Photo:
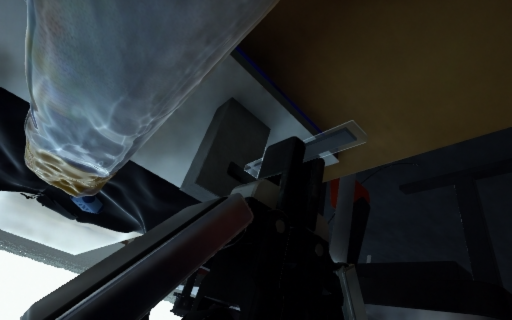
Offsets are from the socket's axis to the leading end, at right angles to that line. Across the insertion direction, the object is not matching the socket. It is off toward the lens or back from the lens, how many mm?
Toward the lens, 2.4 mm.
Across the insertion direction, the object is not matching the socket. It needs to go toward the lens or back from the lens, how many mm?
Back from the lens, 2.4 mm.
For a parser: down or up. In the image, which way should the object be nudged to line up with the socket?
up
